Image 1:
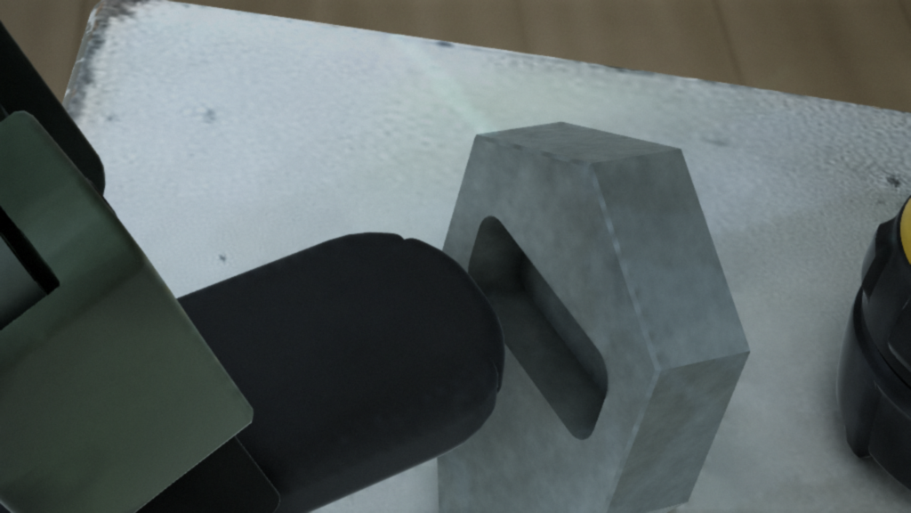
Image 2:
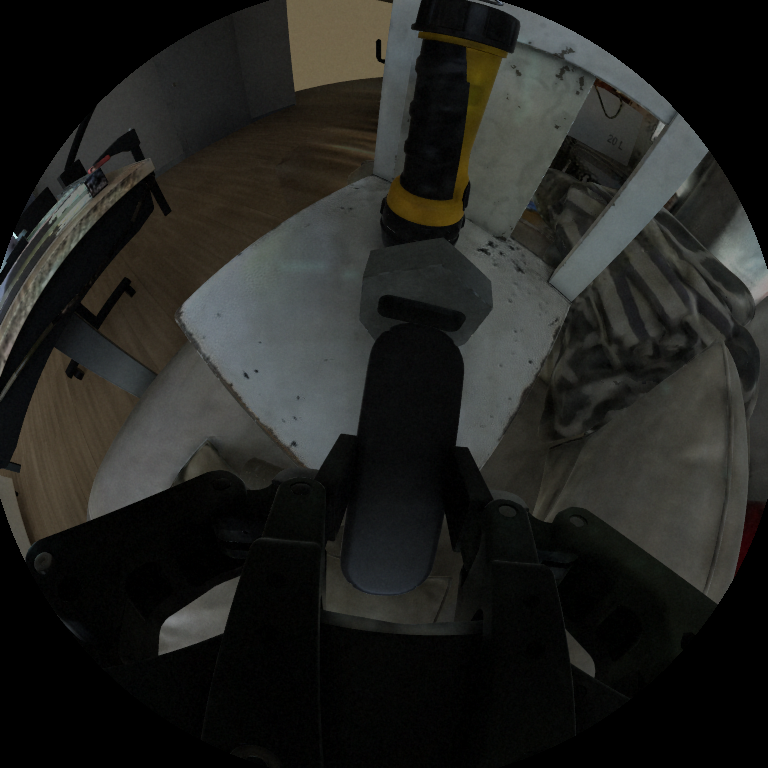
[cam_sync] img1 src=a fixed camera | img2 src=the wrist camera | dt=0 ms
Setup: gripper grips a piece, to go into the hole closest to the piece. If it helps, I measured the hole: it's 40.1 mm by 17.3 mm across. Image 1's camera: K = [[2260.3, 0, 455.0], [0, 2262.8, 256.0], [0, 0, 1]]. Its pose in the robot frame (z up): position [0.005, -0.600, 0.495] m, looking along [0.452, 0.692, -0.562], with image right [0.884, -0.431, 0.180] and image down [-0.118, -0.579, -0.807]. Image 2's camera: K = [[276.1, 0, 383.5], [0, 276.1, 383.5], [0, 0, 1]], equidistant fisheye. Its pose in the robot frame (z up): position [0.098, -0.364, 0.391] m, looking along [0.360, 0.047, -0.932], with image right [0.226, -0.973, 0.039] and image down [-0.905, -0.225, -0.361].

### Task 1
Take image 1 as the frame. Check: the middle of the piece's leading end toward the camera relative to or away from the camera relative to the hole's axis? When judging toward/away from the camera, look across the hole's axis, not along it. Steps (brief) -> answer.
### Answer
Image 1: leading end at [480, 305], hole at [534, 325]
Image 2: leading end at [421, 327], hole at [421, 314]
Let g be the gap along the axis, d the offset away from image 1's camera, and s the offset downward in image 1
s ≈ -4.7 mm
In image 1 it looks 7.5 mm out along the axis: 0.85 g + 0.52 d = 7.5
In image 2 it looks 0.6 mm across the axis (right is positive): -0.79 d + 0.61 s = 0.6
Solving: g = 11.5 mm, d = -4.4 mm
=> toward
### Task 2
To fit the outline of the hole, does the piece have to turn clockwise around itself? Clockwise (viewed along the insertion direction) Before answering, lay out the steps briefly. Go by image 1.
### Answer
Across its leading end, its midline runs from [449, 264] to [511, 347]
Matched to the hole, that would run from [449, 266] to [512, 345]
So it's rolled about 3° clockwise
=> no
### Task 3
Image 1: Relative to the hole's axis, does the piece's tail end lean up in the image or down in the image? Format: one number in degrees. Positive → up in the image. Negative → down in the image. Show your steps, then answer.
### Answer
Leading end at [480, 305]
30 mm back along its center line: [304, 376]
If it were straight, that would be at [304, 339]
The difference has a component of 36.6 px down in the image
At about 6.86 px/mm, that's 36.6 / 6.86 = 5.3 mm
Its tail end leans asin(5.3 / 30) = 10° that way, so its leading end points up in the image
=> -10
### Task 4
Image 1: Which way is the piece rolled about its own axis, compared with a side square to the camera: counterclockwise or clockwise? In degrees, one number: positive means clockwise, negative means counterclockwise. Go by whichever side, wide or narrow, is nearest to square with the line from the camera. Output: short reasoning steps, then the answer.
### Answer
Across its leading end, its midline runs from [449, 264] to [511, 347]
Square to the camera, that would run from [457, 248] to [503, 362]
So it's rolled about 35° counterclockwise
=> -35
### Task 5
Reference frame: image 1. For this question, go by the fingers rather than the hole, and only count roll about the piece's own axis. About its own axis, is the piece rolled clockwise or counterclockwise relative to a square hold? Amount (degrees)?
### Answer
10° clockwise
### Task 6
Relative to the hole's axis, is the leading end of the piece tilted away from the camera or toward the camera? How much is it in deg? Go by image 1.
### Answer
8° toward
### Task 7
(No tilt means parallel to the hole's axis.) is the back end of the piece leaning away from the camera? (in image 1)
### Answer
yes
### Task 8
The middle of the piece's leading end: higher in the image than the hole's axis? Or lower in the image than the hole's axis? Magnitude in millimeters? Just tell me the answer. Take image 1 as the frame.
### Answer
4.7 mm higher
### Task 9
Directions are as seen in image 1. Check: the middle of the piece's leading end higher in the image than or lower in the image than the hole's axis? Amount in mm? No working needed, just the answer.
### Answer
4.7 mm higher
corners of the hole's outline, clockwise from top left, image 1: [486, 203], [615, 371], [585, 453], [462, 284]
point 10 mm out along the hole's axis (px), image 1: [480, 336]
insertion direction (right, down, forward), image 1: [0.86, -0.15, 0.49]
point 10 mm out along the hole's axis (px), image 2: [419, 332]
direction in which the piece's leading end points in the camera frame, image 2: [0.15, -0.98, 0.15]
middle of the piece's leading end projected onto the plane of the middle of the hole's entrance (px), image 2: [423, 305]
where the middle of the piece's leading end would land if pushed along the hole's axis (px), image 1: [543, 293]
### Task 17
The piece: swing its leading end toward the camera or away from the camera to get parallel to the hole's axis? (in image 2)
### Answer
away
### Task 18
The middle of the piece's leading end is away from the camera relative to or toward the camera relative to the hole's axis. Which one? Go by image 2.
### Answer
toward
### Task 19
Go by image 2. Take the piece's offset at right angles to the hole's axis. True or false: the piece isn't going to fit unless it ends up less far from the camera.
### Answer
False
